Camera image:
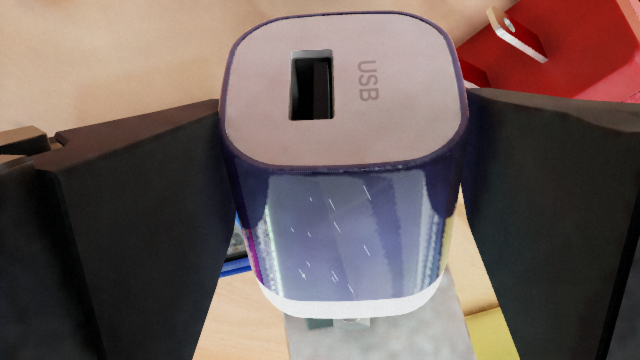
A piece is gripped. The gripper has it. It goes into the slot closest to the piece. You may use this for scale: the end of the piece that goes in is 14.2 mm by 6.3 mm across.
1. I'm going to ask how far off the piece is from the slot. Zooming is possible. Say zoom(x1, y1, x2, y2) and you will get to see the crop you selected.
zoom(200, 30, 530, 360)
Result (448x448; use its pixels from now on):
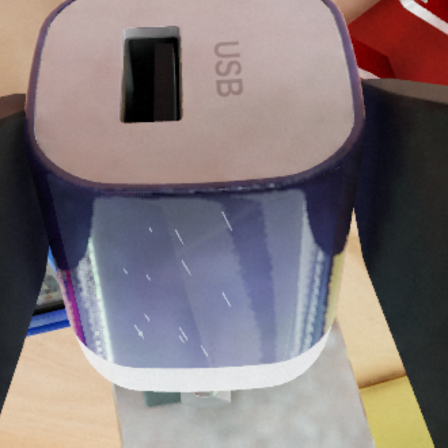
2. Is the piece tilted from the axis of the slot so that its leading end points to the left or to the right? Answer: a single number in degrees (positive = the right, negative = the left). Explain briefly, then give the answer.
Leading end at [204, 360]
50 mm back along its center line: [191, 77]
If it were straight, that would be at [241, 160]
The difference has a component of 59.0 px to the left
At about 11.37 px/mm, that's 59.0 / 11.37 = 5.2 mm
Its tail end leans asin(5.2 / 50) = 6° that way, so its leading end points to the right
Final answer: 6
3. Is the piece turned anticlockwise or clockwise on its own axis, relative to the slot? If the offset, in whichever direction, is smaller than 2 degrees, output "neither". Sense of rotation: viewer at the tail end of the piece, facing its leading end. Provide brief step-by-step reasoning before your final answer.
Across its leading end, its midline runs from [181, 361] to [227, 359]
Matched to the slot, that would run from [182, 364] to [227, 356]
So it's rolled about 10° clockwise
Final answer: Clockwise
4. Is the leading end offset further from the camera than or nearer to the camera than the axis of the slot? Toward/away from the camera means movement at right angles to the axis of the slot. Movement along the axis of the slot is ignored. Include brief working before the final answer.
Leading end at [204, 360], slot at [160, 352]
Gap along the axis ≈ 4.2 mm
Pushed straight in, it lands at [202, 370]
Its miss has a component of 12.8 px nearer to the camera
Scale that way ≈ 6.89 px/mm
Offset = 12.8 / 6.89 = 1.9 mm
Final answer: Nearer
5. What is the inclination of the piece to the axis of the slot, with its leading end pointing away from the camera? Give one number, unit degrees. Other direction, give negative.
-11
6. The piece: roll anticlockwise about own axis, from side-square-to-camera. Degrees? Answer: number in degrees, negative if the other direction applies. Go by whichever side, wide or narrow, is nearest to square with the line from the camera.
-1
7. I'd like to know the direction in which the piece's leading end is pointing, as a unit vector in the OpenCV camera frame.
[0.06, 0.65, 0.76]
